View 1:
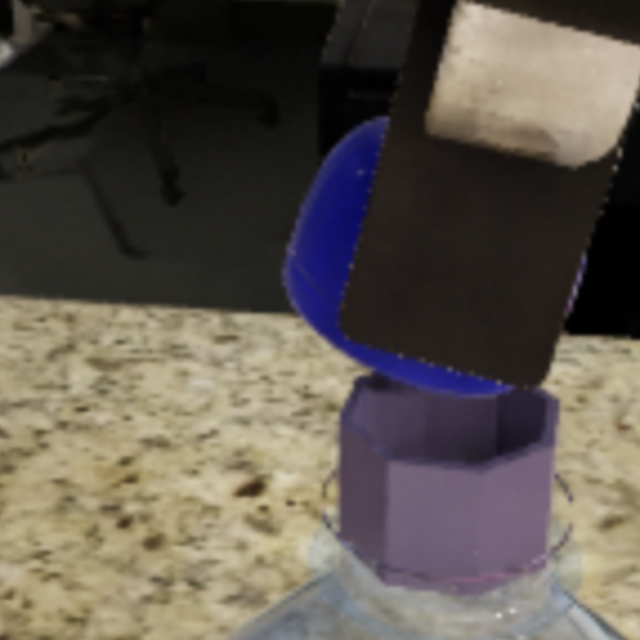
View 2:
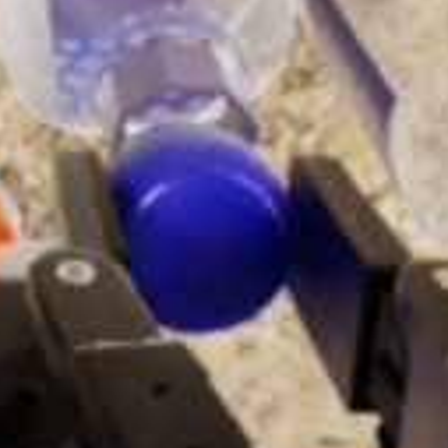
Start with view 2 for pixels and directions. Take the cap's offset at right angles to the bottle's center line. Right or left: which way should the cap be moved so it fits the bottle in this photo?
right
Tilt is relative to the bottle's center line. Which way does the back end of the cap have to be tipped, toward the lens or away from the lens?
Away from the lens
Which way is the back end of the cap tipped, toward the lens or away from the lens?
Toward the lens
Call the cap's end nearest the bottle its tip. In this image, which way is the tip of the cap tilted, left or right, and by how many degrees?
Left, 5 degrees
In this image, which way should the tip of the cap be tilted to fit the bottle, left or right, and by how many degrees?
Right, 5 degrees
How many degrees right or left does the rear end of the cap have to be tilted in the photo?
5° left.
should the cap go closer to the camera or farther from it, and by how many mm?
closer to the camera, 4.5 mm
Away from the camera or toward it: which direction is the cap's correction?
Toward the camera.
